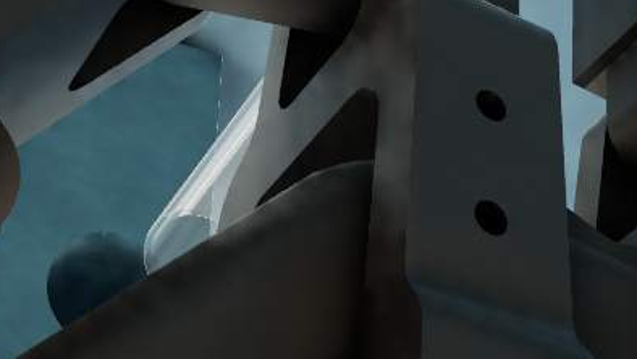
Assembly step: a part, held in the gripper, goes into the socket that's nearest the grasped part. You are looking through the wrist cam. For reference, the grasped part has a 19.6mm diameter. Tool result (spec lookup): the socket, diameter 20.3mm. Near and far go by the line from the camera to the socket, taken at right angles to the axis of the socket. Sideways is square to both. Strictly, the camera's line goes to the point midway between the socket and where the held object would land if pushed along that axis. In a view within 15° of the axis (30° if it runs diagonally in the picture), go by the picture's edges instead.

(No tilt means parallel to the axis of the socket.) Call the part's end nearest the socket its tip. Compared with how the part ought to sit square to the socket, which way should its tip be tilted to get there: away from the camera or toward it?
Away from the camera
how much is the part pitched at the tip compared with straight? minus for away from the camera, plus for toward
+5°
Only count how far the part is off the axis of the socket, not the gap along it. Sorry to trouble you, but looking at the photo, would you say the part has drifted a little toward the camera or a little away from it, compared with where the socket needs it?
away
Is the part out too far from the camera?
Yes
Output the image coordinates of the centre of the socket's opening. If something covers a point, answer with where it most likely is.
[110, 290]
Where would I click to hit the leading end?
[201, 264]
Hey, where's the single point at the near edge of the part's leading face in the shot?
[169, 304]
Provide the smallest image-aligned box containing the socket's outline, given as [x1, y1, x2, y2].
[47, 232, 171, 351]
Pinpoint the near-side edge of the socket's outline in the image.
[71, 336]
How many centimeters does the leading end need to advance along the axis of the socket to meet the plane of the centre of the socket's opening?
0.98 cm
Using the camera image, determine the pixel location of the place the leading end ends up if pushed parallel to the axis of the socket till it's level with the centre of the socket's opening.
[176, 293]
